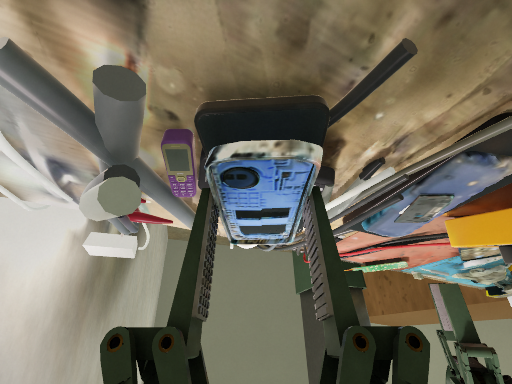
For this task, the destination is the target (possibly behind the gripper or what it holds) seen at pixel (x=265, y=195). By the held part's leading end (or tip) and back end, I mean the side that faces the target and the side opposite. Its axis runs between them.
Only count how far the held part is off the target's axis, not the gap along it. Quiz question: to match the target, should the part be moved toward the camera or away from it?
Away from it
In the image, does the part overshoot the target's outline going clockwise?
Yes.
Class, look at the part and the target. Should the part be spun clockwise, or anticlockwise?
anticlockwise
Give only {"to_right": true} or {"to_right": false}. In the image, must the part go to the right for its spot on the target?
{"to_right": true}
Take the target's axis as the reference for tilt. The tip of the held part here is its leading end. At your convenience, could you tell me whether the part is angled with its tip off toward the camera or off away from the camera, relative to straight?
Toward
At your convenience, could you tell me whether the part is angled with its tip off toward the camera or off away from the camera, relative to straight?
Toward
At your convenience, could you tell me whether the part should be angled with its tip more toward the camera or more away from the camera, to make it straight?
Away
